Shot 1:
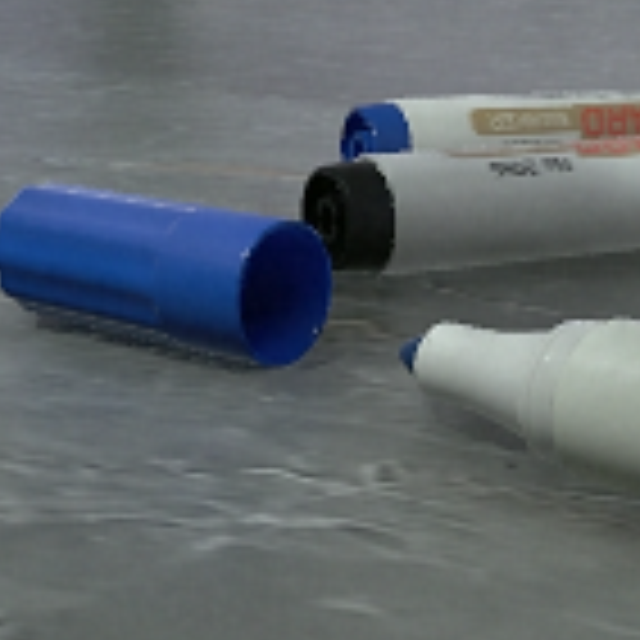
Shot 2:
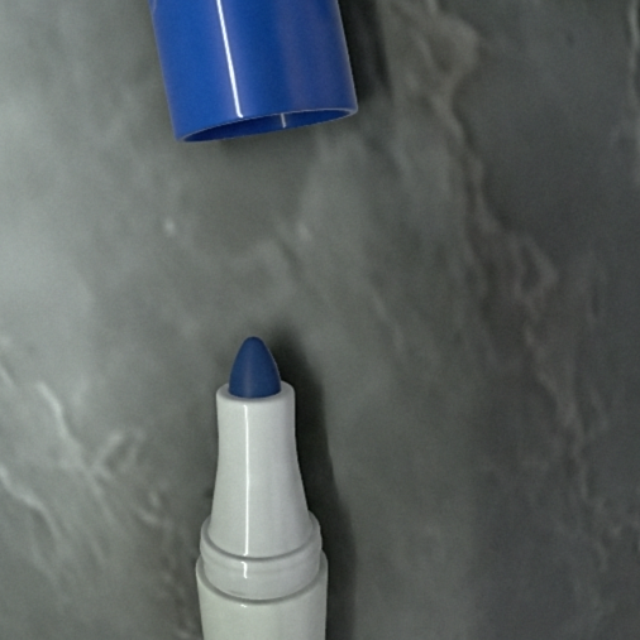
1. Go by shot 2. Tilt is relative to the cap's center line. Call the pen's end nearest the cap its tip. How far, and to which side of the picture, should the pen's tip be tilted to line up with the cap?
8° to the left
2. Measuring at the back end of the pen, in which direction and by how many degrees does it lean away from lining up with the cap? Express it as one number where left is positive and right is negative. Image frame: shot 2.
+8°
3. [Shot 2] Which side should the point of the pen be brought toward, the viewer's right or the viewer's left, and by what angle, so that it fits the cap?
The viewer's left, 8°
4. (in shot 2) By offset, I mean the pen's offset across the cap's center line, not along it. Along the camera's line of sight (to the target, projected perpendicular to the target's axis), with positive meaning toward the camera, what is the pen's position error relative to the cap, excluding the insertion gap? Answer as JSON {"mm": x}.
{"mm": -2.1}
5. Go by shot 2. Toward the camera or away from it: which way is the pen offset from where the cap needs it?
Away
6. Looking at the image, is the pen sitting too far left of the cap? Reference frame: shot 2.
Yes
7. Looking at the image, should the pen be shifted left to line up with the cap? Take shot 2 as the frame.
No
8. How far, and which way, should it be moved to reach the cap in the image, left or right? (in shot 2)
4.1 mm right
